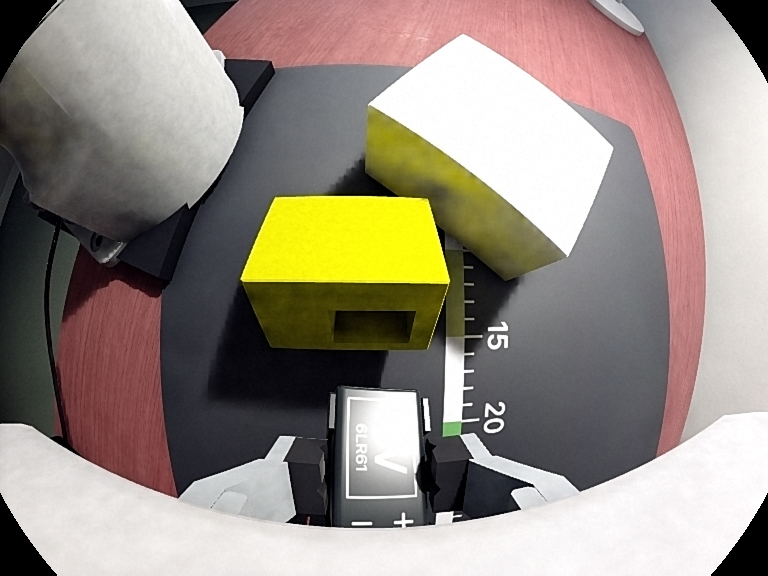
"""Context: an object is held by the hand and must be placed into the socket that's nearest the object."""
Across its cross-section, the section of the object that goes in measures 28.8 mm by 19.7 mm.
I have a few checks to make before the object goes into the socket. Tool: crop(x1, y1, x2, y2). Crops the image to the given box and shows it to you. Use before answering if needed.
crop(230, 246, 560, 576)
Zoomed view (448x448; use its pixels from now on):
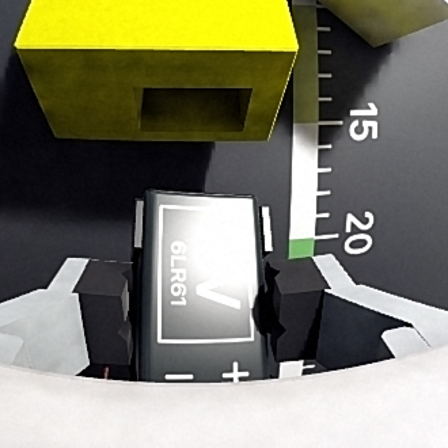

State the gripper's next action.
Swing the object's back end 3° towards the camera, pivoting on its leading end. Turn it 9° counterclockwise, as seen from its back end. Then slide it straight in.

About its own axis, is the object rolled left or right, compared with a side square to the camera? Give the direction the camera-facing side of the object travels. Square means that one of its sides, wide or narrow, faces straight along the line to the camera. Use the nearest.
right

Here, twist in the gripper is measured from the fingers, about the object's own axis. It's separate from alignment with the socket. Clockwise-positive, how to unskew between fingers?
-11°
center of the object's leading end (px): [195, 200]
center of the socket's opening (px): [192, 111]
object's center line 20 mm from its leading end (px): [196, 282]
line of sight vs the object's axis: 71°
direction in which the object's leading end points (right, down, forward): [-0.02, -0.78, 0.63]
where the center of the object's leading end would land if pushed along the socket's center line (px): [193, 111]
